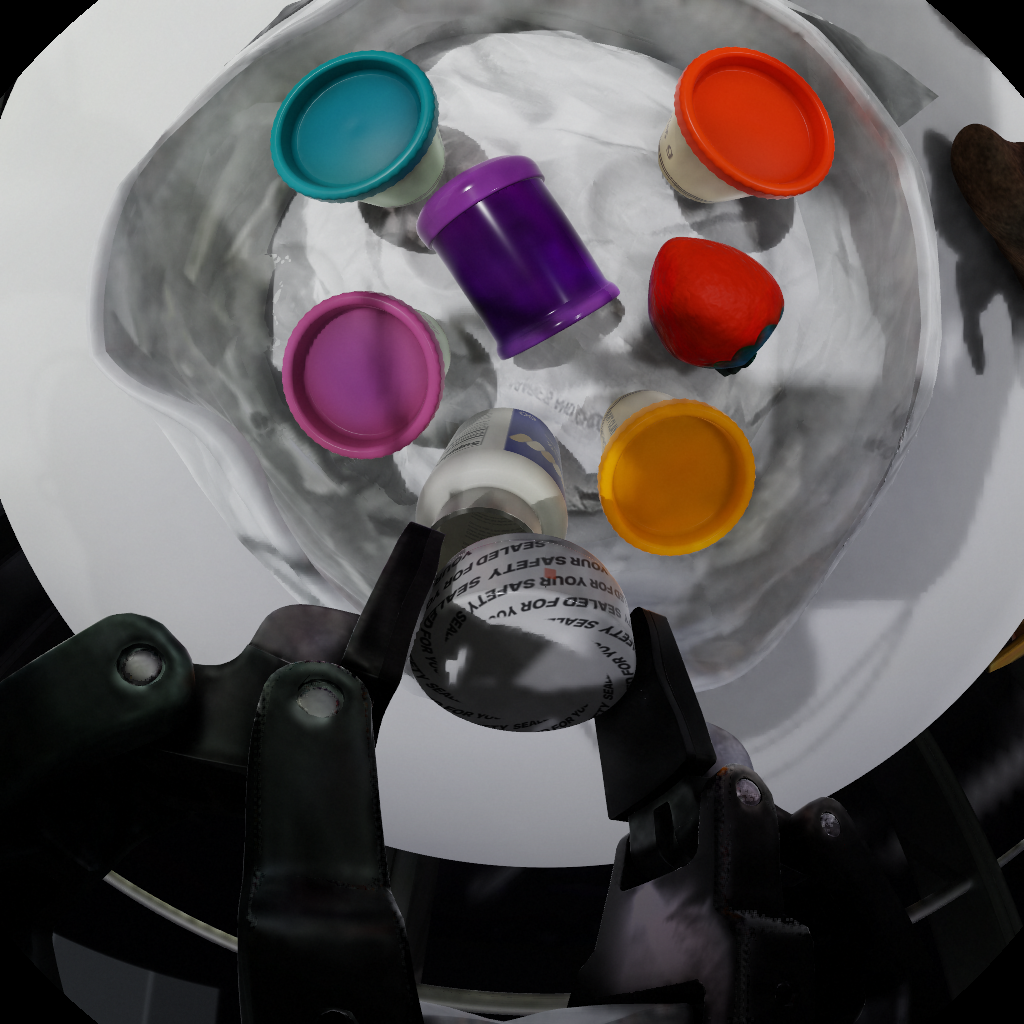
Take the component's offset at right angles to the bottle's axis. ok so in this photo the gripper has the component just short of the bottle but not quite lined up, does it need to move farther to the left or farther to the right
farther to the left
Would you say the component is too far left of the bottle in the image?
No
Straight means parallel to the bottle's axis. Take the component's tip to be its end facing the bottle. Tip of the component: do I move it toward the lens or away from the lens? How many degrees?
Away from the lens, 5°
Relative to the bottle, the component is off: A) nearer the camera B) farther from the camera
A
